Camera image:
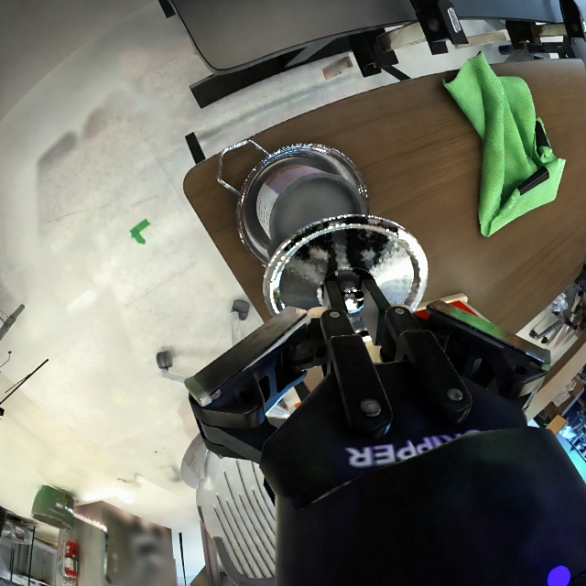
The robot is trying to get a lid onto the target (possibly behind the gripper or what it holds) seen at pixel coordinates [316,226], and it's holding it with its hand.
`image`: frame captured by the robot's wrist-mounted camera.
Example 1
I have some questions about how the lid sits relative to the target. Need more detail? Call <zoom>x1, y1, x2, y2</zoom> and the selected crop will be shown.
<zoom>190, 110, 450, 370</zoom>
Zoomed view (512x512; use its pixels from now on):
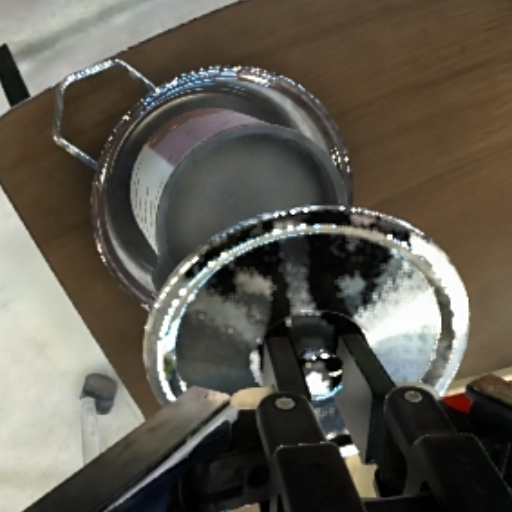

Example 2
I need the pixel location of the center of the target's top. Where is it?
(250,230)

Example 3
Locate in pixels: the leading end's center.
(310,350)

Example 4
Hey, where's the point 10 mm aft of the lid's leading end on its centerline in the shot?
(315,373)

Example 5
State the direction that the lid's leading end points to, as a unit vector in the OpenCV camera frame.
[-0.01, -0.66, 0.75]

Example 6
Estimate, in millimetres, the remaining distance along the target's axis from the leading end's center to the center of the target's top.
31.1 mm

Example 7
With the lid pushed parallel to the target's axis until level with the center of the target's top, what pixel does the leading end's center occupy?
(273,308)

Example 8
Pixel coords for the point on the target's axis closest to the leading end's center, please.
(287,262)

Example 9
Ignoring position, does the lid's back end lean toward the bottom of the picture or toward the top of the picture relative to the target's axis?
down

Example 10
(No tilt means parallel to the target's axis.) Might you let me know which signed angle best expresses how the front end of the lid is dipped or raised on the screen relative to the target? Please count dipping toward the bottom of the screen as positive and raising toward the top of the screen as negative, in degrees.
-12°

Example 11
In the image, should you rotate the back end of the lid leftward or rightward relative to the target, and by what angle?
Rightward, 14°

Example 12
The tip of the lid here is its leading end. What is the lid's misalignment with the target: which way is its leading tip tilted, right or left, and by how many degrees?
Right, 14 degrees

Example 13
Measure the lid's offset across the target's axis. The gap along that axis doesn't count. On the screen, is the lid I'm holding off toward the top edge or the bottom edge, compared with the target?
bottom

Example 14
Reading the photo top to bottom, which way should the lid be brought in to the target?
Toward the top
